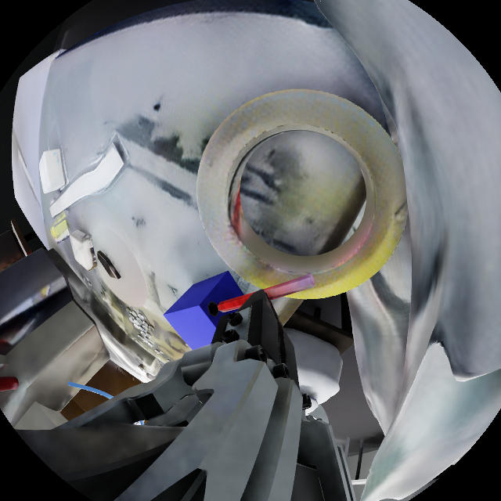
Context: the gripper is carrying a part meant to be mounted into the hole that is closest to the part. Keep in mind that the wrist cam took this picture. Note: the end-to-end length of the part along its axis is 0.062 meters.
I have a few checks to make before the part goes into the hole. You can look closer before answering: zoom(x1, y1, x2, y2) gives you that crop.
zoom(180, 260, 280, 360)
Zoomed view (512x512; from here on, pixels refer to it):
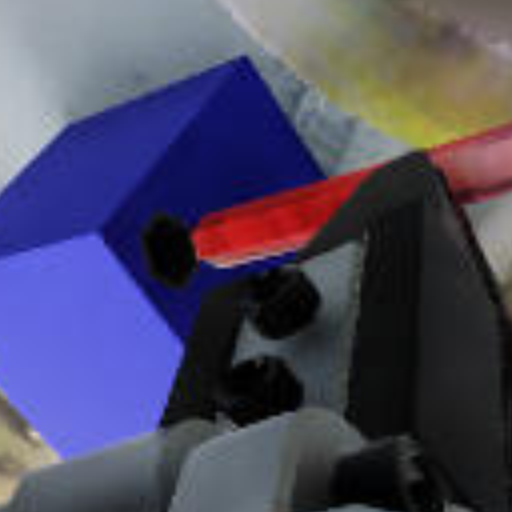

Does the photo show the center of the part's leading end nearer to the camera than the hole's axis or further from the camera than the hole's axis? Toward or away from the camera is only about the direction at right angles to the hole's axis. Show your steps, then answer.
Leading end at x=208, y=242, hole at x=170, y=250
Gap along the axis ≈ 4.5 mm
Pushed straight in, it lands at x=183, y=249
Its miss has a component of 13.0 px further from the camera
Scale that way ≈ 5.35 px/mm
Offset = 13.0 / 5.35 = 2.4 mm
Answer: Further
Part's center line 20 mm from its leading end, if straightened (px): x=333, y=209
